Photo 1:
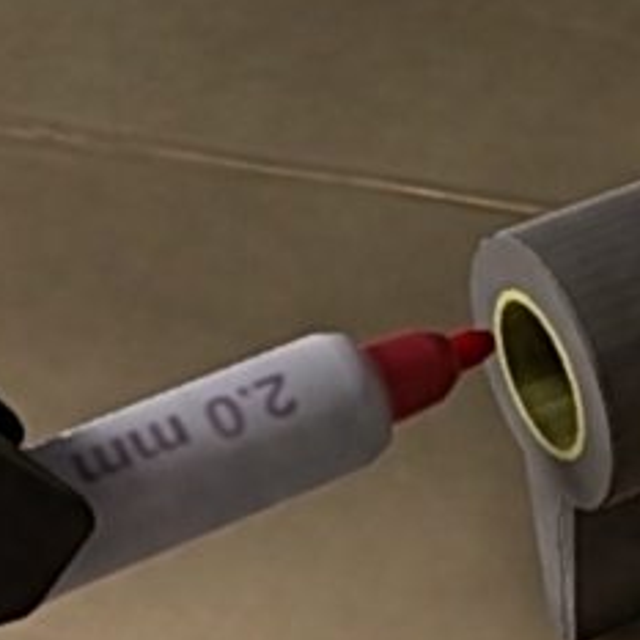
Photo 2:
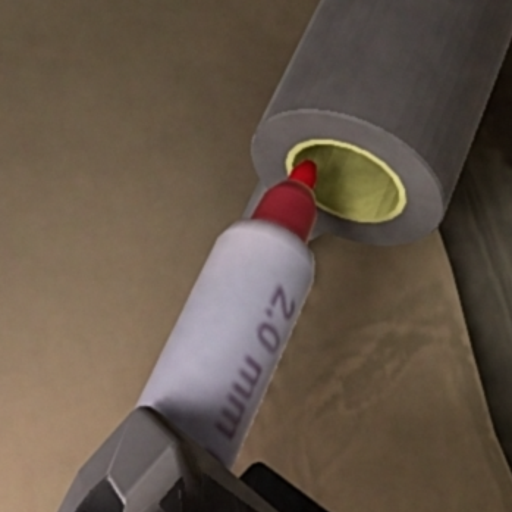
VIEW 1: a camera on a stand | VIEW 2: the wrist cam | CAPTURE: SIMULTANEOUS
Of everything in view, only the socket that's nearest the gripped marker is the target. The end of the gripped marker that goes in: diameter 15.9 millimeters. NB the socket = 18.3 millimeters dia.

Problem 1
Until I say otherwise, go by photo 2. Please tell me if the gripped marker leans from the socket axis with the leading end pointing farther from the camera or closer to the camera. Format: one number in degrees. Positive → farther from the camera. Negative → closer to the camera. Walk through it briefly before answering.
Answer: If it were straight, the gripped marker would be seen about 56° from end-on
It's seen about 57° from end-on
Its back end leans 57 - 56 = 1° farther from the camera, so its leading end points closer to the camera
So: -1
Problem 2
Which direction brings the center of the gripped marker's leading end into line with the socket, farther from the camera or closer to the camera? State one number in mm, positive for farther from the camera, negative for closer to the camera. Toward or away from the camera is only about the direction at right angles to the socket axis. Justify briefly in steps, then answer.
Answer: Photo 2: leading end at (310, 162), socket at (345, 182)
Photo 1: leading end at (495, 338), socket at (538, 376)
Let g be the gap along the axis, d the offset away from photo 2's camera, and s the offset to the right in photo 2
s ≈ -6.4 mm
In photo 2 it looks -0.6 mm out along the axis: 0.83 g + 0.56 d + 0.01 s = -0.6
In photo 1 it looks -5.8 mm across the axis (down is positive): 0.9 d + 0.43 s = -5.8
Solving: g = 1.6 mm, d = -3.4 mm
So: 3.4
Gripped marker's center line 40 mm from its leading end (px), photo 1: (173, 469)
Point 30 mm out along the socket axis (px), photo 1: (297, 470)
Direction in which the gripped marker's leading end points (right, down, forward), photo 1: [0.86, -0.39, 0.34]
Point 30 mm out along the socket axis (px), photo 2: (278, 334)
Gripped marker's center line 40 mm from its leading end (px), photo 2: (213, 373)
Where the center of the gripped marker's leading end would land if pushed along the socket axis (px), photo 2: (313, 154)
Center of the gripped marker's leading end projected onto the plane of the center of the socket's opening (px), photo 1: (507, 333)
